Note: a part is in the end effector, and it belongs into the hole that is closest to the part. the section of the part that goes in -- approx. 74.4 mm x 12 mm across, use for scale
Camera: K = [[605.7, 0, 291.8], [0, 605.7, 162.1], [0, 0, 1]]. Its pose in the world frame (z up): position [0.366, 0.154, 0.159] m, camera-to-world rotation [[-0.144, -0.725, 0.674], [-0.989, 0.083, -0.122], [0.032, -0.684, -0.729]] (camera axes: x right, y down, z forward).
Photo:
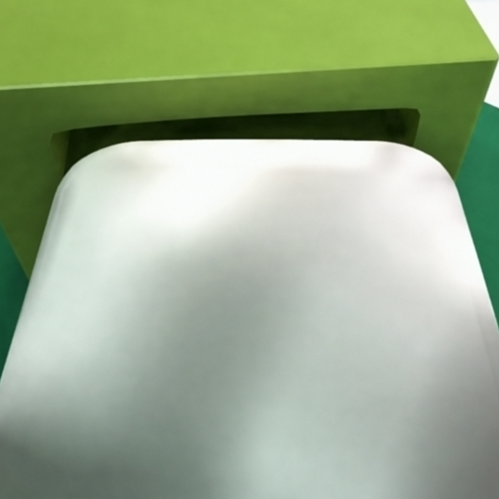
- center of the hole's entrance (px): x=242, y=143
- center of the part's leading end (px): x=258, y=155
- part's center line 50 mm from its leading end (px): x=262, y=401
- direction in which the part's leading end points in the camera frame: [-0.05, -0.73, 0.69]
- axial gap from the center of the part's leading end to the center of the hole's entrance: 8.7 mm
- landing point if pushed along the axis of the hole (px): x=254, y=125
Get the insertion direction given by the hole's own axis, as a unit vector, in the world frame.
[1.00, 0.00, 0.00]
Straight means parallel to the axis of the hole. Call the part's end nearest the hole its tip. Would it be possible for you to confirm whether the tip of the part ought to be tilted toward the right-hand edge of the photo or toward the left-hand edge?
It ought to be tilted toward the left-hand edge.
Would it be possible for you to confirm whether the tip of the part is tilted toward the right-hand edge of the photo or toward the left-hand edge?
It is tilted toward the right-hand edge.
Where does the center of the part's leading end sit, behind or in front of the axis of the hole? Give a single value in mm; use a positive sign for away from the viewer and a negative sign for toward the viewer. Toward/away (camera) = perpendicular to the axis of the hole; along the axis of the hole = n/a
-4.8
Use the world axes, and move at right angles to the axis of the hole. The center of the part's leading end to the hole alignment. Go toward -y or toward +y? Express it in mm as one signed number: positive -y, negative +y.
-2.7
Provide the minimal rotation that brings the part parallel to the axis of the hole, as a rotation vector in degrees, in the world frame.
[0, 0, 6]
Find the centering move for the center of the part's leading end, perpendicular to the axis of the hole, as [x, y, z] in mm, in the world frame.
[0.0, 2.7, -5.0]
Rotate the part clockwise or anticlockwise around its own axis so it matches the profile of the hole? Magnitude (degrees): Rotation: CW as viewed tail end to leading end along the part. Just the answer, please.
0°
